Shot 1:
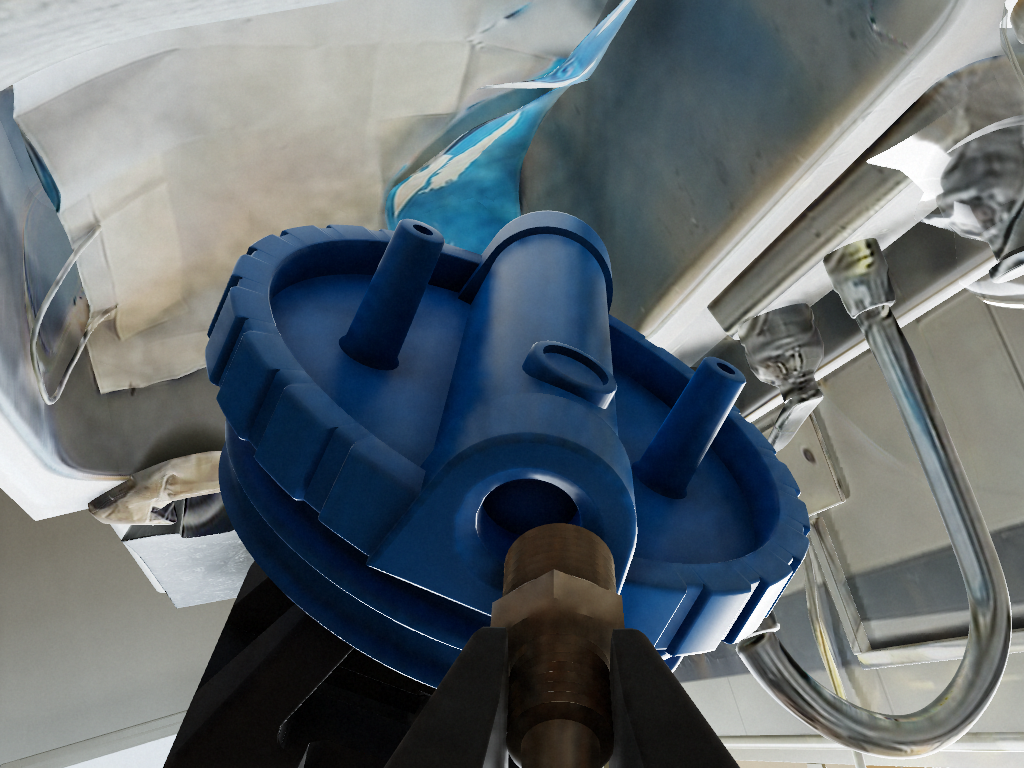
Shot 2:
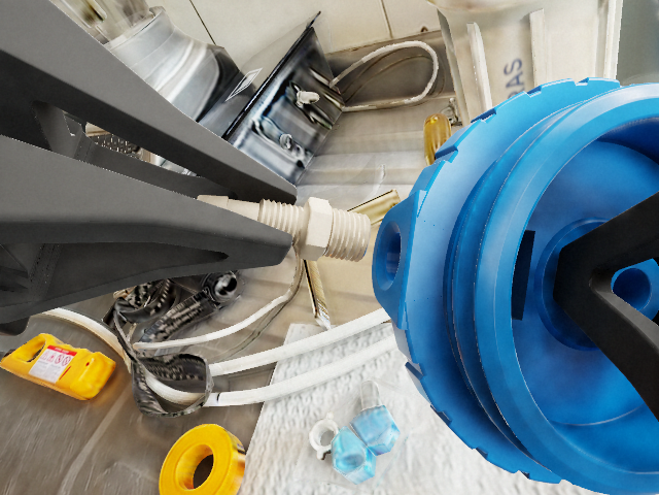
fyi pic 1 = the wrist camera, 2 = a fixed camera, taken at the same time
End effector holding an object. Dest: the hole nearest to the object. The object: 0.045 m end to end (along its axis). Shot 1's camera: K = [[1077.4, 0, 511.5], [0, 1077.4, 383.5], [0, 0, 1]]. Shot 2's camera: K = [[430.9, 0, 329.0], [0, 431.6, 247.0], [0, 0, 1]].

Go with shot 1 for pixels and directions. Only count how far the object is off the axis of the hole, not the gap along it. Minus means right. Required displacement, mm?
4.1 mm
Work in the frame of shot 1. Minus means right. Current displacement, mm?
-4.1 mm
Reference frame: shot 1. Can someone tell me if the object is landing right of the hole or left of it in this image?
It's landing right of it.
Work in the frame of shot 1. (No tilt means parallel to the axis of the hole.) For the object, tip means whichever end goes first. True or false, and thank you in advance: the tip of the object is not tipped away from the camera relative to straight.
True
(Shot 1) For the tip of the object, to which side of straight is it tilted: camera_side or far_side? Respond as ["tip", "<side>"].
["tip", "camera_side"]
